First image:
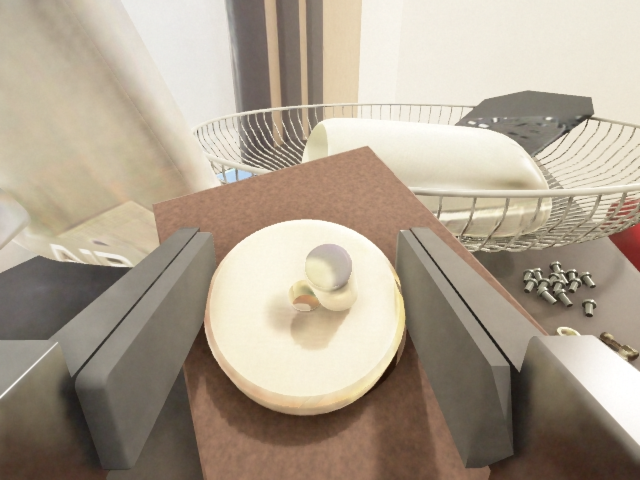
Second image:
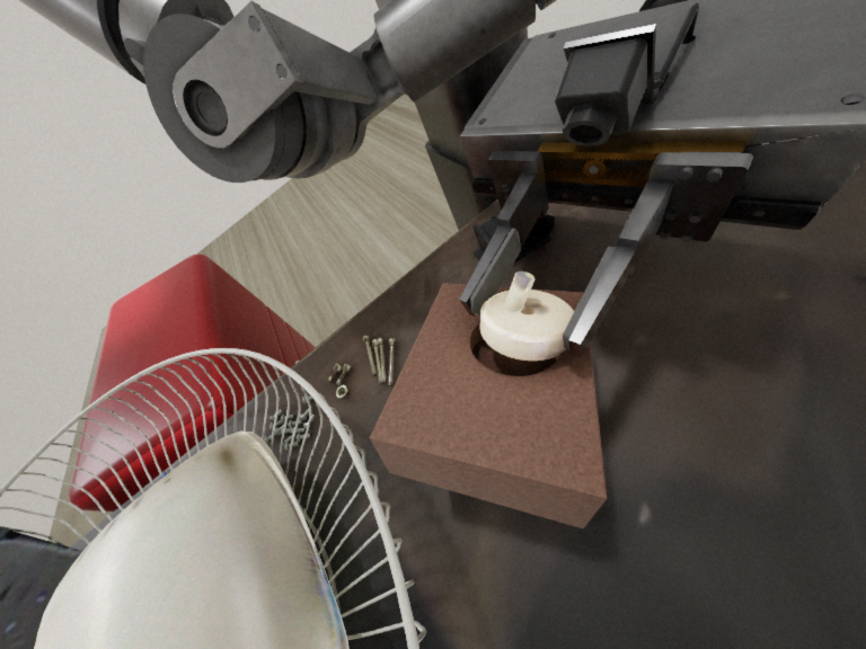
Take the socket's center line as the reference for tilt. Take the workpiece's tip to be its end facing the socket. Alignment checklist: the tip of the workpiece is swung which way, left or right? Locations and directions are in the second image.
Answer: left
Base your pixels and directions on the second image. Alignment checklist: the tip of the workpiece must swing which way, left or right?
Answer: right
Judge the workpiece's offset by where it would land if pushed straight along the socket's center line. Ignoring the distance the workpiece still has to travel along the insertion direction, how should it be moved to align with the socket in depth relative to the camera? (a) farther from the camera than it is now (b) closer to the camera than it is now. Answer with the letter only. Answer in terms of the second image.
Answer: b
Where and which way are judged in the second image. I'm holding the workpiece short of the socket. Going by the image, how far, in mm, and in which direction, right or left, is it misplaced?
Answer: 4.4 mm, right
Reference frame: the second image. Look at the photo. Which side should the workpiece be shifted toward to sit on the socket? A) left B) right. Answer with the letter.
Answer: A
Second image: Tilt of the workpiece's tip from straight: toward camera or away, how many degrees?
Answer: Toward, 6°
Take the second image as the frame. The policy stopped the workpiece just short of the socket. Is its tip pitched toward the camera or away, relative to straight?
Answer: Its tip is pitched toward the camera.
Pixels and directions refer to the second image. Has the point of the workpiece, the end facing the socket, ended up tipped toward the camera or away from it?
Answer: Toward the camera
